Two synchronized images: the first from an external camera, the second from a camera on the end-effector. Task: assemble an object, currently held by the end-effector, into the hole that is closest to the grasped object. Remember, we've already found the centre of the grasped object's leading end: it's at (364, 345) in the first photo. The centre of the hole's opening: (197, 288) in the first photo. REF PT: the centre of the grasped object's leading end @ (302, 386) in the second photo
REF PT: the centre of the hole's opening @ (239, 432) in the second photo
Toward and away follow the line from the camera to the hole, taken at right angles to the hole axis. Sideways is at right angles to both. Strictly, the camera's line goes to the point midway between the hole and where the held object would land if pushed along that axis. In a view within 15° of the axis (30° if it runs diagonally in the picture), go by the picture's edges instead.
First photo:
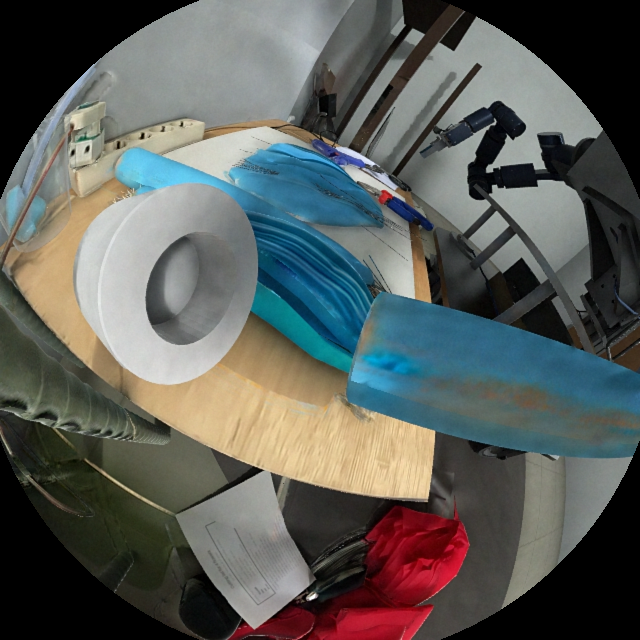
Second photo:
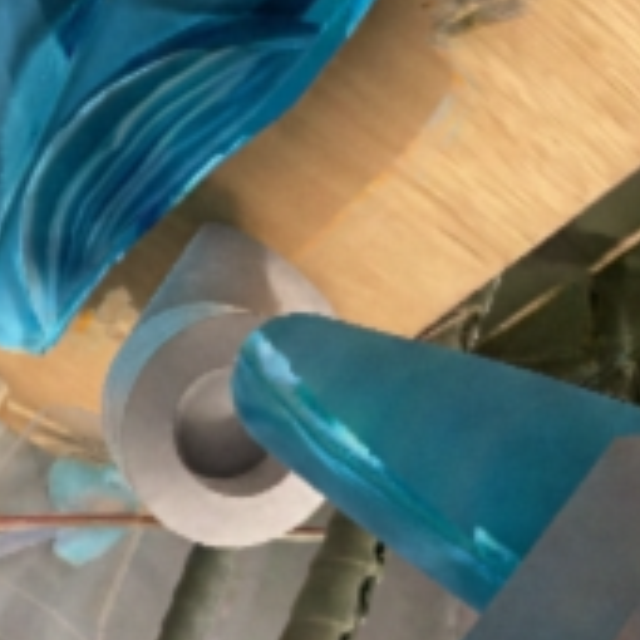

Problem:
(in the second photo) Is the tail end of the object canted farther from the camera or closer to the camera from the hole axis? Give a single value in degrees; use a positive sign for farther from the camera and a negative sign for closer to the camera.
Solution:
-1

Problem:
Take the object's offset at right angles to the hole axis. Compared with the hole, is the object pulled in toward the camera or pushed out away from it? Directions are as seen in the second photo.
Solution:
Pulled in

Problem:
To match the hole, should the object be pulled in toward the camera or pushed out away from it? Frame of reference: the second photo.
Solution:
Pushed out

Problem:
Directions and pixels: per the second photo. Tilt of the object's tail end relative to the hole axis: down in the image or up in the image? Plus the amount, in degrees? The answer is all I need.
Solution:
1 degree down

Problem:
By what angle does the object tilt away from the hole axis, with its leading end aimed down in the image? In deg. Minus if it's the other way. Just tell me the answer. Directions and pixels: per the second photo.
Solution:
-1

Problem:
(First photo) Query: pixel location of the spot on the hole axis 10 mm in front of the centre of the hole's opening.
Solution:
(216, 294)

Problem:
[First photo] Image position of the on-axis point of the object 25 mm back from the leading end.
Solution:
(439, 366)

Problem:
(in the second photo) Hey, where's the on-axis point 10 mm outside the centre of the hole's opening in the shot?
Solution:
(248, 438)

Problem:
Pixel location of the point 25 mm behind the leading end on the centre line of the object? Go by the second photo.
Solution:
(336, 403)

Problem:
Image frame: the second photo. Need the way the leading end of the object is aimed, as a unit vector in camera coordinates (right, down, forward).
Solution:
[-0.46, -0.21, 0.86]

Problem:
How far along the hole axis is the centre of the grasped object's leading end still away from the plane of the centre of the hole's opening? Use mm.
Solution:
55 mm

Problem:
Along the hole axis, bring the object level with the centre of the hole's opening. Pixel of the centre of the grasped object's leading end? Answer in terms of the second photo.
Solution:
(243, 360)

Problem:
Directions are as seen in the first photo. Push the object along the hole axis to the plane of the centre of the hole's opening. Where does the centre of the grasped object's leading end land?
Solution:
(233, 304)
